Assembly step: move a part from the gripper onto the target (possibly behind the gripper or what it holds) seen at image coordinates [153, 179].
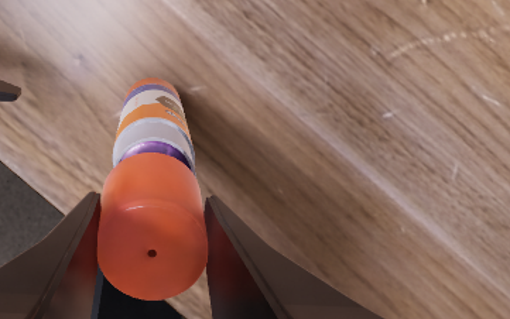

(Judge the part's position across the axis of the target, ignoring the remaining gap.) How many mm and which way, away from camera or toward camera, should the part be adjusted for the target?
1.8 mm toward the camera.
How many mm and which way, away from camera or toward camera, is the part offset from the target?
1.8 mm away from the camera.
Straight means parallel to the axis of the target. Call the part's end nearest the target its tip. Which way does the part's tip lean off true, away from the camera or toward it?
Toward
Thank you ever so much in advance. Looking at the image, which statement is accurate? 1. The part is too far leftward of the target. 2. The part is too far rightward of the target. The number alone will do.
1
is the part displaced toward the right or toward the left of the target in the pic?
toward the left
